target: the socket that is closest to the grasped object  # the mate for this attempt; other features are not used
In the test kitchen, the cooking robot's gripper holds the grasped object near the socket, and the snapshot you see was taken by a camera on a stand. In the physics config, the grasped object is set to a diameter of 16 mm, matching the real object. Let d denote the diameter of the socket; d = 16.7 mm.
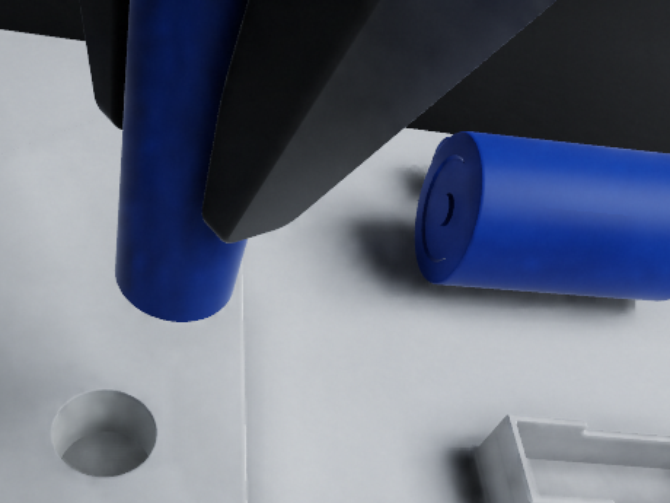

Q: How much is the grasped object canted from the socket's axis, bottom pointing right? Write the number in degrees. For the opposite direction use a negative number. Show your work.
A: Bottom at (175, 277)
30 mm back along its center line: (210, 64)
If it were straight, that would be at (199, 54)
The difference has a component of 11.5 px right
At about 10.34 px/mm, that's 11.5 / 10.34 = 1.1 mm
Its top leans asin(1.1 / 30) = 2° that way, so its bottom points left
Answer: -2

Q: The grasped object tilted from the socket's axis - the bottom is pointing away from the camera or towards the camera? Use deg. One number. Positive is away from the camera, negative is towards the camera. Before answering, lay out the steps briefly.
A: If it were straight, the grasped object would be seen about 45° from end-on
It's seen about 43° from end-on
Its top leans 45 - 43 = 2° towards the camera, so its bottom points away from the camera
Answer: 2

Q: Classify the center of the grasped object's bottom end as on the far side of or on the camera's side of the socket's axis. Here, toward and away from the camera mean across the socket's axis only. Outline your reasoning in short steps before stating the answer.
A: Bottom at (175, 277), socket at (104, 431)
Gap along the axis ≈ 29.9 mm
Pushed straight in, it lands at (161, 403)
Its miss has a component of 30.5 px away from the camera
Scale that way ≈ 4.98 px/mm
Offset = 30.5 / 4.98 = 6.1 mm
Answer: far side
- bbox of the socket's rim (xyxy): [52, 389, 156, 476]
